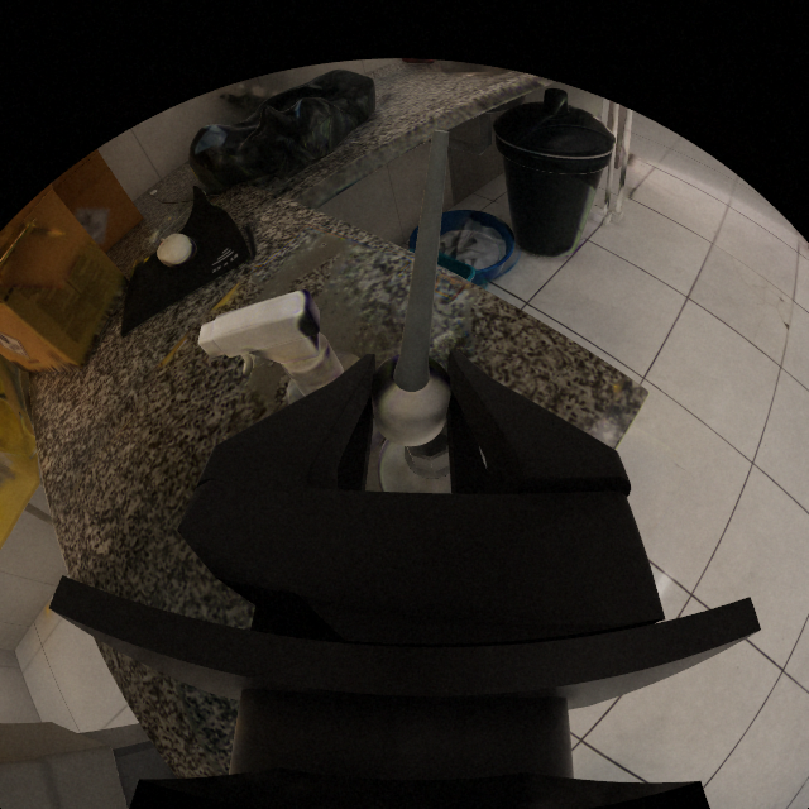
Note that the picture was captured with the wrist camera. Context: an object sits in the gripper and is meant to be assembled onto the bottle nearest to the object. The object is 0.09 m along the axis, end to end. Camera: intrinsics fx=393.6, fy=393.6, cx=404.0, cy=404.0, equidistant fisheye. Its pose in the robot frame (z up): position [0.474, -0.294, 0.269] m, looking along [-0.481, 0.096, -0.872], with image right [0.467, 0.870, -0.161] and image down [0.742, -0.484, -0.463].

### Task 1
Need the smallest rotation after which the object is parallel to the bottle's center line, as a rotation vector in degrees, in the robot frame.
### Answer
[9, -4, 0]

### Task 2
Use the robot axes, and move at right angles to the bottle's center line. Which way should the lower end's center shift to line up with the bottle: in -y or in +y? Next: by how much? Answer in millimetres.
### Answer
+y, 3.5 mm

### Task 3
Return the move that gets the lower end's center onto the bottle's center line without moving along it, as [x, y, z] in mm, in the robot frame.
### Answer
[3.7, 3.5, 0.0]

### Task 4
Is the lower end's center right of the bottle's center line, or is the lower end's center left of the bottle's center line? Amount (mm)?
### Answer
Left, 4.2 mm

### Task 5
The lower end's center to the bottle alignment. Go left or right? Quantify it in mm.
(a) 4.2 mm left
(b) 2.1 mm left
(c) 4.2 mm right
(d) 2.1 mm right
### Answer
c
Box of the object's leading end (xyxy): [373, 382, 445, 446]

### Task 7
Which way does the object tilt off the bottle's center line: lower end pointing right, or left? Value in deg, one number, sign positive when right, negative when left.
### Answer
-10.0
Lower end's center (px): [409, 413]
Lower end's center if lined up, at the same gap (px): [423, 416]
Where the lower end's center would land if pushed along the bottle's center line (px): [416, 432]
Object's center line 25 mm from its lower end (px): [411, 373]

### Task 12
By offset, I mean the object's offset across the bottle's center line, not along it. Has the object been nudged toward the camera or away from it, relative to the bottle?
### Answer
Away from it

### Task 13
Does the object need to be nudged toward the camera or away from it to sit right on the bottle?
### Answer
Toward it
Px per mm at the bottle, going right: 2.6
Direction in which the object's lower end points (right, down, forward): [-0.01, 0.49, 0.87]

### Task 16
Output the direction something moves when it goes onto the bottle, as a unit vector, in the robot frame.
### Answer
[0.00, 0.00, -1.00]
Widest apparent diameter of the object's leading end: 72 px
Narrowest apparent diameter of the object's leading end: 63 px
